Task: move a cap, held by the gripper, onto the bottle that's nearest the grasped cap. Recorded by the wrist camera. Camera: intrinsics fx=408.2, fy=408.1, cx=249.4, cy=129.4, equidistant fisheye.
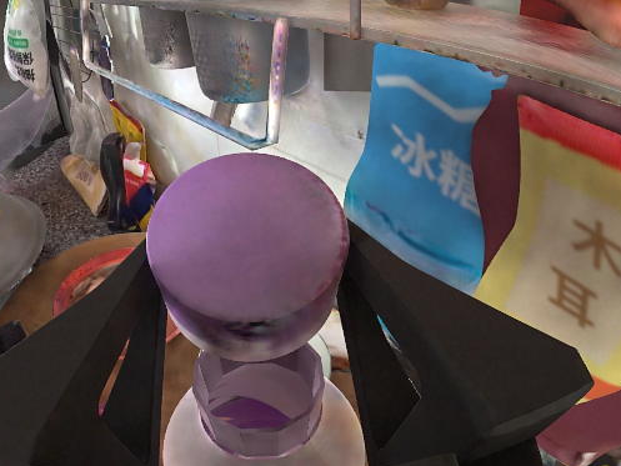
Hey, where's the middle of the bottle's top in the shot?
[257, 375]

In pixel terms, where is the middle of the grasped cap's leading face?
[249, 277]

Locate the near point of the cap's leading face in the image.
[257, 361]

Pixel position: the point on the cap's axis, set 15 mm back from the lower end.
[248, 252]

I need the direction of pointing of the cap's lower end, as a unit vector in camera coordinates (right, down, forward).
[0.02, 0.72, 0.70]

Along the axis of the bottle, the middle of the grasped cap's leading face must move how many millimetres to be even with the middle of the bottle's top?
35 mm

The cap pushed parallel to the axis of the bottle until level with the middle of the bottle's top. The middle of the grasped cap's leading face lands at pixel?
[255, 345]

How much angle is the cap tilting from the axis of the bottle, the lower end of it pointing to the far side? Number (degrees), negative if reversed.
18

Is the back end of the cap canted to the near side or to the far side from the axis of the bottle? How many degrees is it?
18 degrees to the near side

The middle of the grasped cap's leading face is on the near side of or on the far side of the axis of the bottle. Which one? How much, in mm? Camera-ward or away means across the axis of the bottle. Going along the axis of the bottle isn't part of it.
12 mm to the far side

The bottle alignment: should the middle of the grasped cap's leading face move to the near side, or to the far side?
near side
